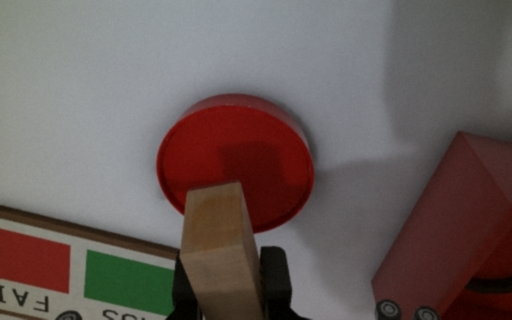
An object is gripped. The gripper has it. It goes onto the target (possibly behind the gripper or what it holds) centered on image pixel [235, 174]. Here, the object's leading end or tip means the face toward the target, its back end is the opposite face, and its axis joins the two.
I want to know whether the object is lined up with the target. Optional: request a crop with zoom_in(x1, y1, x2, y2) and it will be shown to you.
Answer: zoom_in(80, 10, 390, 320)
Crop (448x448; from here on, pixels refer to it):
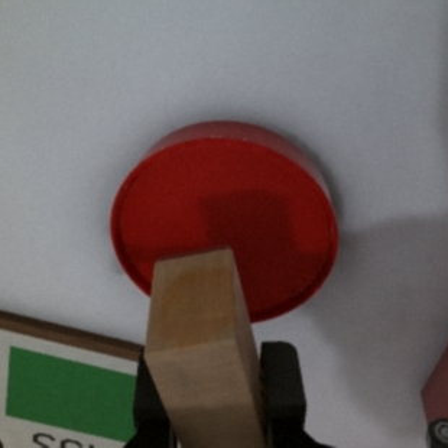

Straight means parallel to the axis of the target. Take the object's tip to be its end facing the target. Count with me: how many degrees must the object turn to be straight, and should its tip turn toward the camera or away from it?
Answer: 2 degrees, toward the camera.

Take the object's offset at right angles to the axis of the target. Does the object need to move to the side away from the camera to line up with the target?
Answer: No

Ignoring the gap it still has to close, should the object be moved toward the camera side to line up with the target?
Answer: Yes

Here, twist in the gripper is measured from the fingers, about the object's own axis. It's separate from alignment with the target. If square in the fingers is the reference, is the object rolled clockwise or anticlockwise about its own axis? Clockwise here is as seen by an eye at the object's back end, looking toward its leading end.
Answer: Anticlockwise

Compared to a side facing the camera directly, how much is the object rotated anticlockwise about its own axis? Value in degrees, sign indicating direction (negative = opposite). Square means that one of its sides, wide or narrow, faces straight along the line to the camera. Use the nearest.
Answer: +12

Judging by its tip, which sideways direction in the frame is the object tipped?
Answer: Left

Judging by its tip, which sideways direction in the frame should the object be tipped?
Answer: Right

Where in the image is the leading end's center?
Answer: (214, 322)

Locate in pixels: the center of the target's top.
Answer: (224, 237)

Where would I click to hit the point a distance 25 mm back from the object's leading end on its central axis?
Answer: (216, 408)

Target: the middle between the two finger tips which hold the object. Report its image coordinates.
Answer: (218, 355)

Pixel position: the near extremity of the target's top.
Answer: (240, 142)

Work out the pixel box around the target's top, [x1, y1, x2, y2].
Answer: [117, 140, 331, 316]

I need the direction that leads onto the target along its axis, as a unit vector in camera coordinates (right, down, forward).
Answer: [0.06, -0.56, 0.83]

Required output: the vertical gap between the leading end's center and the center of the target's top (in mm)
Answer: 27.9 mm

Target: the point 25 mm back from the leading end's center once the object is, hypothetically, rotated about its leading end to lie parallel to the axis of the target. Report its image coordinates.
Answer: (200, 409)

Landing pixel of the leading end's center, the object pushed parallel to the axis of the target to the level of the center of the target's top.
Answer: (226, 250)
